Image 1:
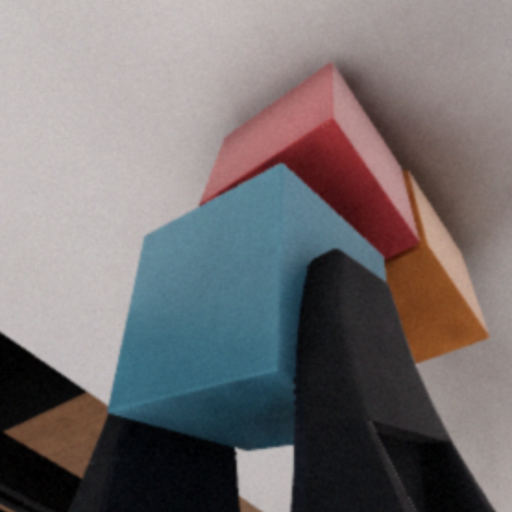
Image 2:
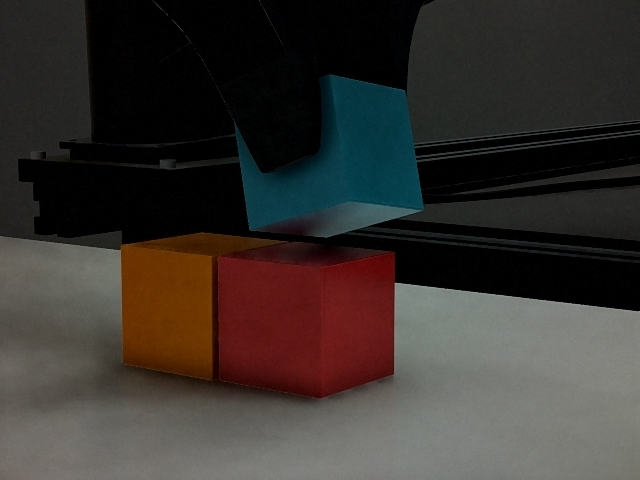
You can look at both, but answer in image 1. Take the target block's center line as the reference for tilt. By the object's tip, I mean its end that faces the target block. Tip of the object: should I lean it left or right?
Right.
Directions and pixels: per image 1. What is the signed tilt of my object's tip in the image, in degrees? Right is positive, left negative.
-4.1°
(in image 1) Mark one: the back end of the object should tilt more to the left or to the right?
left
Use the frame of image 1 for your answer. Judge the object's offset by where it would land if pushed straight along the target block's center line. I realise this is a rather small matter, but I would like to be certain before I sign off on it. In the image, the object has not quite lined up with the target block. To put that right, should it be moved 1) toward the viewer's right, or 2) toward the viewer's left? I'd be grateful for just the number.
1
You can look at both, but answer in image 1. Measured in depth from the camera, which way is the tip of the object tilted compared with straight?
Toward the camera
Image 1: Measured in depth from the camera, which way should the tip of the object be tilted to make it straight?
Away from the camera
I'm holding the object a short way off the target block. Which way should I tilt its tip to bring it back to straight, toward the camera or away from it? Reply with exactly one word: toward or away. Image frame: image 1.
away
